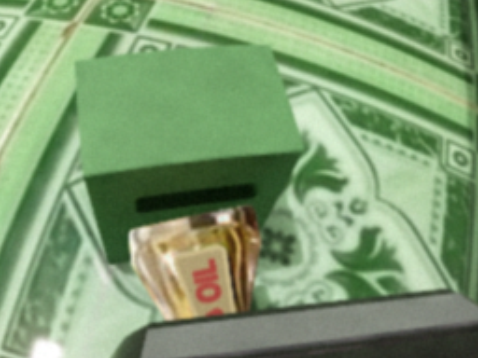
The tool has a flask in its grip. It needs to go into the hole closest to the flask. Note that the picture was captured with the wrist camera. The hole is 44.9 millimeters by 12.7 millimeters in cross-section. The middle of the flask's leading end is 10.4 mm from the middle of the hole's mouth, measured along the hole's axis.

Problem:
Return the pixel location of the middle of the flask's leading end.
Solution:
[191, 219]
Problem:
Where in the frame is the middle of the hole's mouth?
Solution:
[198, 197]
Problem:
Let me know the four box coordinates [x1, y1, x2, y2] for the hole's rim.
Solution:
[134, 182, 263, 214]
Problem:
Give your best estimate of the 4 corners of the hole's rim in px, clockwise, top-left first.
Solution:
[134, 198], [263, 182], [256, 198], [136, 214]
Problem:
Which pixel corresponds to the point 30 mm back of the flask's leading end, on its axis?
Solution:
[208, 306]
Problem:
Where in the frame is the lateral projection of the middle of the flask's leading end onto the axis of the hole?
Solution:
[203, 223]
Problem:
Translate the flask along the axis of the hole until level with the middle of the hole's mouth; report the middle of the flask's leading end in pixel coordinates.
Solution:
[185, 192]
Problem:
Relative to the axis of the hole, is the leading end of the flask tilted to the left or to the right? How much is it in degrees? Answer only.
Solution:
0°
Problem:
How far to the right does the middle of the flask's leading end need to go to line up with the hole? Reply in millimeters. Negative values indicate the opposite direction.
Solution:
4.0
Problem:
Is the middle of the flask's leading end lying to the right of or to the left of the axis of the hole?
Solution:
left
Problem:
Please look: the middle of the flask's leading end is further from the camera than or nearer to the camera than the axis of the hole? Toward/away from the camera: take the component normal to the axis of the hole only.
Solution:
nearer
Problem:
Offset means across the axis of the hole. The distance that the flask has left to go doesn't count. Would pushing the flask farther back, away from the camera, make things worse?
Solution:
No
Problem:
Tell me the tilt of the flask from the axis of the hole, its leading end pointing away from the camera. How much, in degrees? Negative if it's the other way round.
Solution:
-4
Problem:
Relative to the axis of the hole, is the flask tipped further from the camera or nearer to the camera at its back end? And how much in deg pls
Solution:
further, 4°
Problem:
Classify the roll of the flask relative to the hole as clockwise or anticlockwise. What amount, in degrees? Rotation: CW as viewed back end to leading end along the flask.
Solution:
anticlockwise, 10°
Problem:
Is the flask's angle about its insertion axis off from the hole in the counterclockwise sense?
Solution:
Yes.
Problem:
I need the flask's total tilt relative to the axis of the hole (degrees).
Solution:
4°
